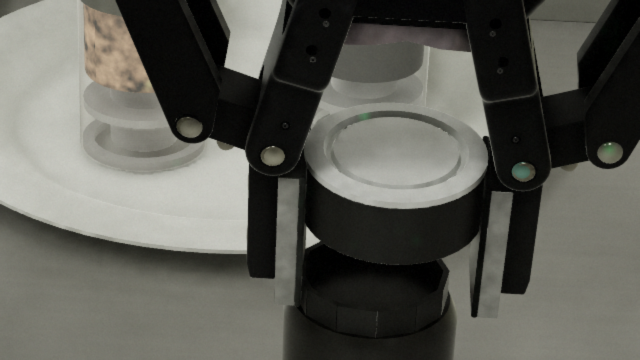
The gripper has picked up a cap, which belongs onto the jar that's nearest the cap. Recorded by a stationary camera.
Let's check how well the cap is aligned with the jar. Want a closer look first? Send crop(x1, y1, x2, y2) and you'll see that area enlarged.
crop(220, 30, 550, 360)
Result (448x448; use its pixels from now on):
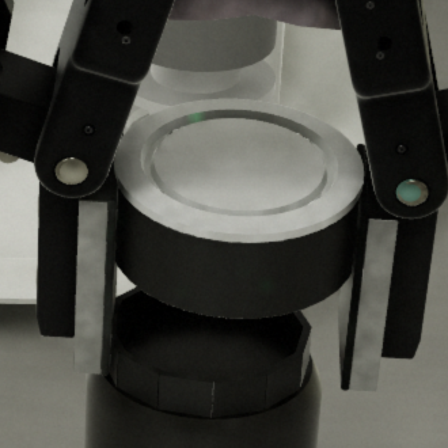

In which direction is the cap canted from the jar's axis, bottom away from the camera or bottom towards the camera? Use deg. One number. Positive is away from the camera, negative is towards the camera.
5

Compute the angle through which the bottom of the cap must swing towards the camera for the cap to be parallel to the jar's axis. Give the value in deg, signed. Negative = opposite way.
5

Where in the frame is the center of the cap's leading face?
(233, 246)

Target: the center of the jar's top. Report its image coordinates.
(207, 325)

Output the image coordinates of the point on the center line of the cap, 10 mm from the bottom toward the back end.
(236, 196)

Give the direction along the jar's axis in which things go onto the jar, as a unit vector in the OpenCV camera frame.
[-0.04, 0.88, 0.48]

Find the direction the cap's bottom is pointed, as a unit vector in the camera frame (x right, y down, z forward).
[-0.04, 0.83, 0.55]

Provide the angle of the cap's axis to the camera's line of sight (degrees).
55

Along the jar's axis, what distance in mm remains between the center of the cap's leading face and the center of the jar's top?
15.9 mm

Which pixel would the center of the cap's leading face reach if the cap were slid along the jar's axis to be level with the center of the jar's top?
(228, 326)
